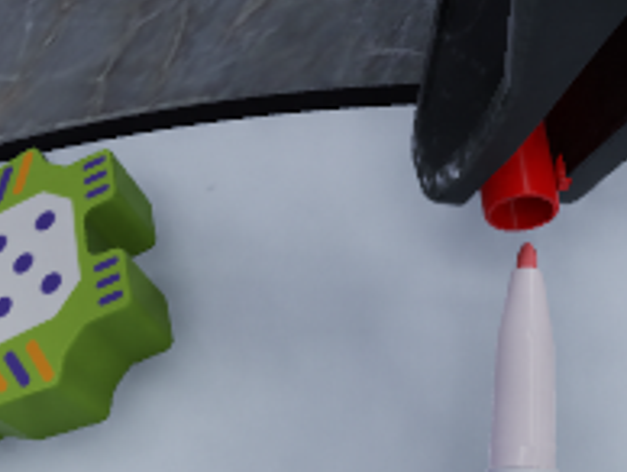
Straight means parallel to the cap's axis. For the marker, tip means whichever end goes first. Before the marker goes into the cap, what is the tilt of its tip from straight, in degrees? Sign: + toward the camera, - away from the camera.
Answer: +12°

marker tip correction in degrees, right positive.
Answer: -11

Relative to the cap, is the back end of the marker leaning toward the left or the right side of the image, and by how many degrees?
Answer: Toward the left side, 11 degrees

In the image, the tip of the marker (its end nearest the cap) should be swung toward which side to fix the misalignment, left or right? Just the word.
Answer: left

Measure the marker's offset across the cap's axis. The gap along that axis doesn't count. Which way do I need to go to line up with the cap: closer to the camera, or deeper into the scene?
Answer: Closer to the camera.
